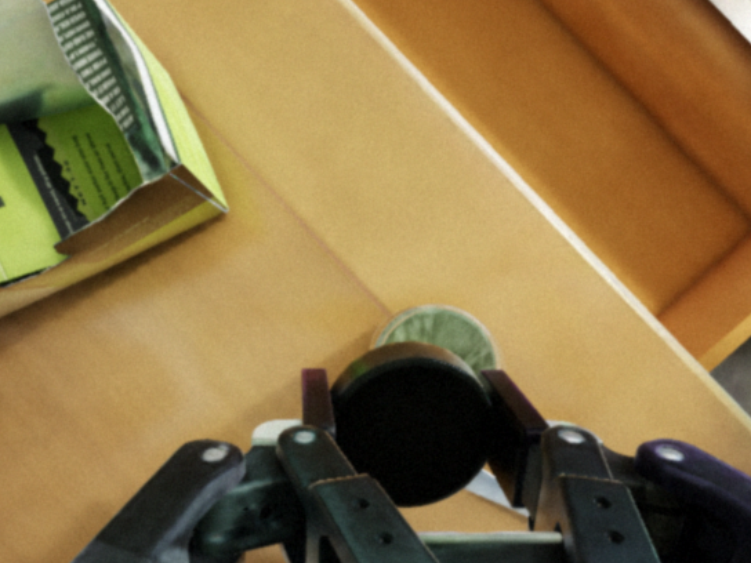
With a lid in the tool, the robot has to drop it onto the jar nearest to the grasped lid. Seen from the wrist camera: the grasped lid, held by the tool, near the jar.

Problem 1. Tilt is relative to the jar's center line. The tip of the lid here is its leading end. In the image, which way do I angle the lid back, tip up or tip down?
Tip down

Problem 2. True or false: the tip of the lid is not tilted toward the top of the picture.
False

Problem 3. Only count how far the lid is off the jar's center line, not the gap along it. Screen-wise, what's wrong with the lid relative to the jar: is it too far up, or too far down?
It's too far down on the screen.

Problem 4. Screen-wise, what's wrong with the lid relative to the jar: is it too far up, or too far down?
It's too far down on the screen.

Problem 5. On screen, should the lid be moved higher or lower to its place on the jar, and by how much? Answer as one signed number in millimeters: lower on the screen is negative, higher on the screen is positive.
+11 mm

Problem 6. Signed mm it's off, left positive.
12 mm

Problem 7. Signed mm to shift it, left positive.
-12 mm

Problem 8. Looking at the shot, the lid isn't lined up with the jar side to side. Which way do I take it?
Right

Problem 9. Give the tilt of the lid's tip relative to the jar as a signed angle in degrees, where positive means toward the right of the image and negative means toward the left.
-6°

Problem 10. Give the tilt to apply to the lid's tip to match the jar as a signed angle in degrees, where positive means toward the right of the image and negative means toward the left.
+6°
